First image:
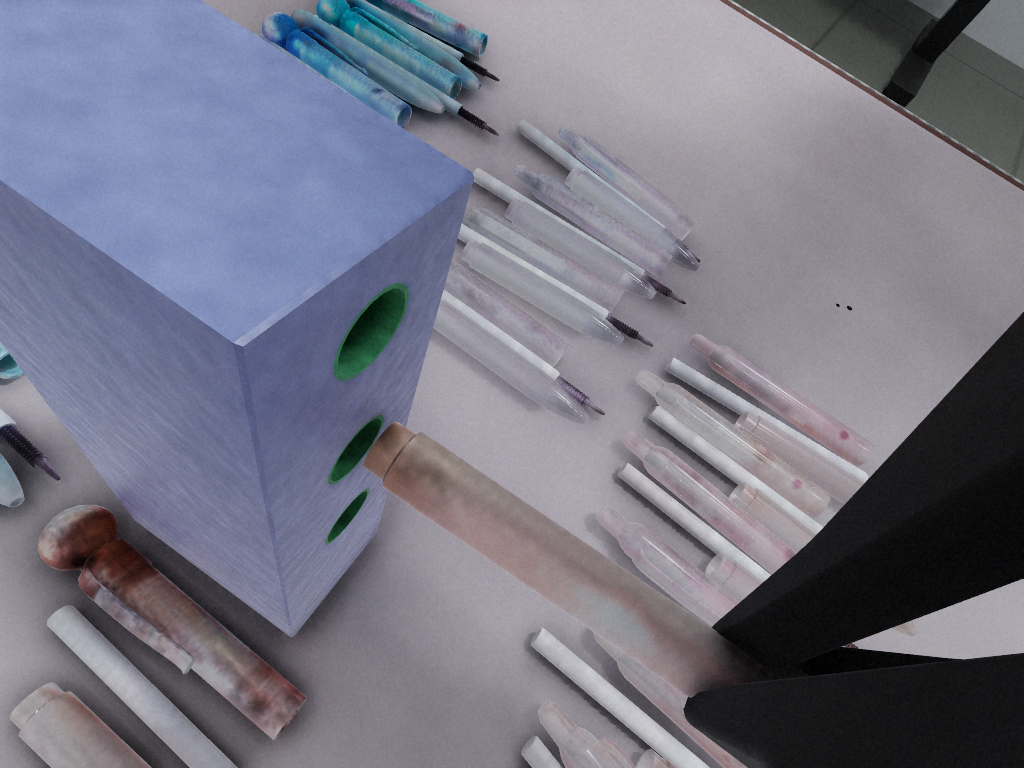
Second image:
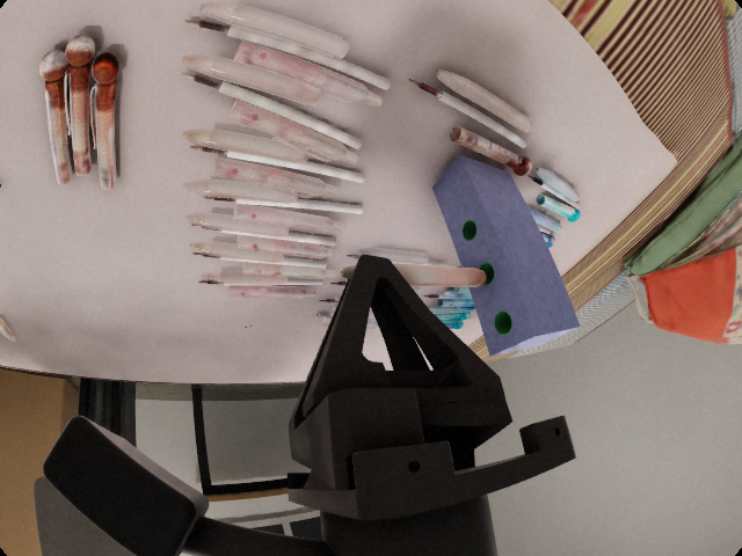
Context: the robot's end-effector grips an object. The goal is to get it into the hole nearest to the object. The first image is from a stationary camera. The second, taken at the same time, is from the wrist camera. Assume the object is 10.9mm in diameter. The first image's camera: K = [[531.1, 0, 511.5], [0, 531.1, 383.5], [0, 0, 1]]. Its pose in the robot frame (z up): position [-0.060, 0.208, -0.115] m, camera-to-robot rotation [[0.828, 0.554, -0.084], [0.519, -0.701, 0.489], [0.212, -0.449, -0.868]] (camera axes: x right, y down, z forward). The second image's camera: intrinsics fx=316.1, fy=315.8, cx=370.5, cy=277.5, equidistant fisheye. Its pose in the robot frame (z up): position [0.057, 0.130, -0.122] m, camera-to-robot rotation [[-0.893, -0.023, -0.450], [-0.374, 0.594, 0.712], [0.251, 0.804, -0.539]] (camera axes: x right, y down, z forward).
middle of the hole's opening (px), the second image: (486, 273)
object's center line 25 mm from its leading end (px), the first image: (504, 528)
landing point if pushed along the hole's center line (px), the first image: (367, 435)
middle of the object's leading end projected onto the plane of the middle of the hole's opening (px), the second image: (484, 278)

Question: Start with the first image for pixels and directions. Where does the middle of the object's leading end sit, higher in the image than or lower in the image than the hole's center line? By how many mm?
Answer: higher, 3 mm

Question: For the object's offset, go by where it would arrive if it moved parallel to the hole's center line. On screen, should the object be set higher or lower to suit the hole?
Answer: lower
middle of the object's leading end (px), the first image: (380, 444)

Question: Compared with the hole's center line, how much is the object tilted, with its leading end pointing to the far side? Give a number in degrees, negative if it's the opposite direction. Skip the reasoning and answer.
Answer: -1
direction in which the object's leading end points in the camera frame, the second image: [0.90, 0.03, 0.43]
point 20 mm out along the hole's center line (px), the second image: (461, 272)

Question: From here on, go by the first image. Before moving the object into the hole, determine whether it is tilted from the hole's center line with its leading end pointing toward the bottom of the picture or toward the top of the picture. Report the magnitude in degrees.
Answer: down, 1°
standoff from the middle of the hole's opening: 3 mm
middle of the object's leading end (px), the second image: (480, 277)
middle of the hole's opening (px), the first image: (357, 449)
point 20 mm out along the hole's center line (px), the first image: (455, 518)
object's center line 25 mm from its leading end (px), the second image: (448, 276)
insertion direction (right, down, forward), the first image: [-0.83, -0.55, 0.08]
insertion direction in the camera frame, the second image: [0.89, 0.02, 0.45]
